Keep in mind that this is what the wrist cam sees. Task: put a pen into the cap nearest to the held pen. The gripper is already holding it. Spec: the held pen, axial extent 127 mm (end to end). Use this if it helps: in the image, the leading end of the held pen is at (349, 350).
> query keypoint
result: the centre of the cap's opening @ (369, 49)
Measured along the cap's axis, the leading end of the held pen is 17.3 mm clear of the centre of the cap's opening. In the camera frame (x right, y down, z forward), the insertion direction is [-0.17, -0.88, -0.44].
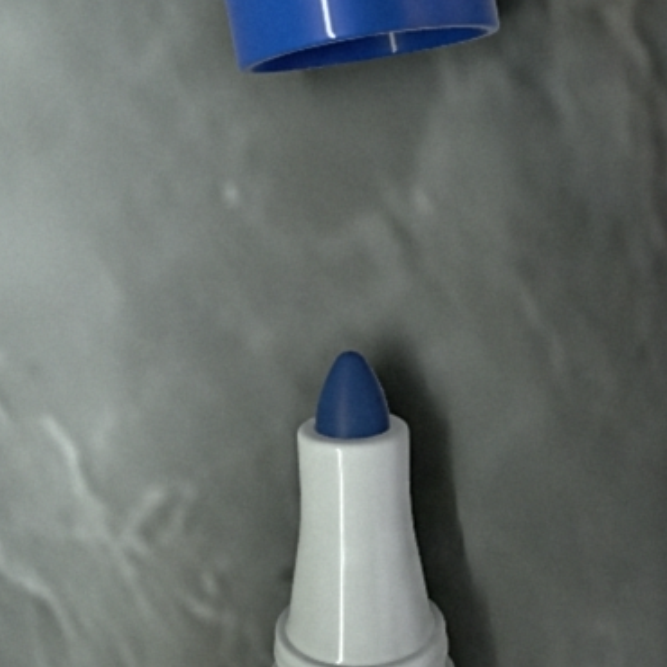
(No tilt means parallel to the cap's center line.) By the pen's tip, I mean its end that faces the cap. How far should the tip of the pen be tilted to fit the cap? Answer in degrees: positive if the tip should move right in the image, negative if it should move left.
-8°
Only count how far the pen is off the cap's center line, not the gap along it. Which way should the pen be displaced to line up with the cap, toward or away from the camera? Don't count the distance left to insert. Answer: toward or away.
toward
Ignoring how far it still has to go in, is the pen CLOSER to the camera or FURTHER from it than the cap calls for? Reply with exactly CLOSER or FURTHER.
FURTHER
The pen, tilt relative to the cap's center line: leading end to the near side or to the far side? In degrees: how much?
Far side, 1°
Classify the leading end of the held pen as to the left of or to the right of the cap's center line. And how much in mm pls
Left, 4.1 mm
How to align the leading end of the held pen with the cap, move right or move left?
Right
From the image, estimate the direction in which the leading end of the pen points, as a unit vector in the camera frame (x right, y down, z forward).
[-0.03, -0.90, -0.44]
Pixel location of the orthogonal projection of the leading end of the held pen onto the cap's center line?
(420, 347)
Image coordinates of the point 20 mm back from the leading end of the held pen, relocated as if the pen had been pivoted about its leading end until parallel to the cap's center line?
(401, 625)
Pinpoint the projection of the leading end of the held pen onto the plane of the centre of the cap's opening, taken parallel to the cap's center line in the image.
(295, 65)
